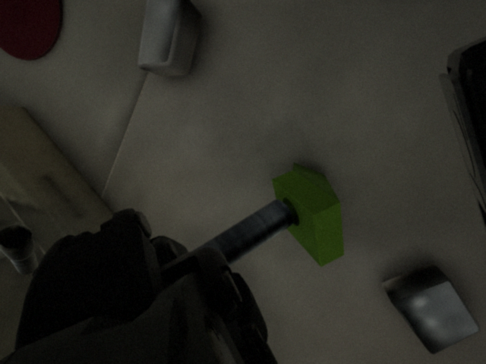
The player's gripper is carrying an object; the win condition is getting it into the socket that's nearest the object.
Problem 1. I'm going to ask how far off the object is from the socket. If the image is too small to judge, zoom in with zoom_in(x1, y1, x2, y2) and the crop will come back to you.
zoom_in(160, 130, 310, 280)
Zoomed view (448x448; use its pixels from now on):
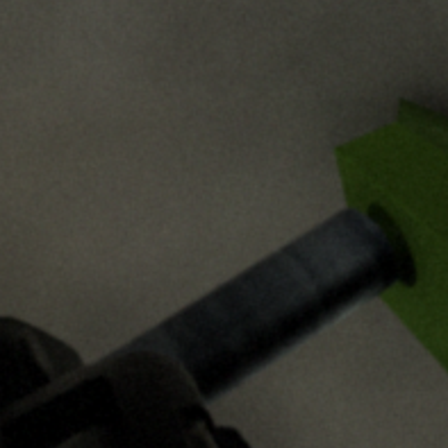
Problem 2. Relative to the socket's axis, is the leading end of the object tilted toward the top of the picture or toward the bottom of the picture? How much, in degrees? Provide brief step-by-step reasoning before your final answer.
Leading end at (375, 241)
30 mm back along its center line: (258, 316)
If it were straight, that would be at (246, 301)
The difference has a component of 18.4 px toward the bottom of the picture
At about 5.05 px/mm, that's 18.4 / 5.05 = 3.6 mm
Its rear end leans asin(3.6 / 30) = 7° that way, so its leading end points toward the top of the picture
Final answer: up, 7 deg
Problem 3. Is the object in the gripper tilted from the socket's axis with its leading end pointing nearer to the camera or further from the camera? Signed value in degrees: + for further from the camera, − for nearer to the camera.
7
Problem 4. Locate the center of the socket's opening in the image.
(391, 244)
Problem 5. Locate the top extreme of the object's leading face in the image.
(352, 206)
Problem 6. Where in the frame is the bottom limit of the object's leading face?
(398, 278)
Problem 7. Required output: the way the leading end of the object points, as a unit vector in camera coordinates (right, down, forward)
[0.83, -0.46, 0.32]
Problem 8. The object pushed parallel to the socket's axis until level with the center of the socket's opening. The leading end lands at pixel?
(389, 235)
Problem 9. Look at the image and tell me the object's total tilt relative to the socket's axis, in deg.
10 deg
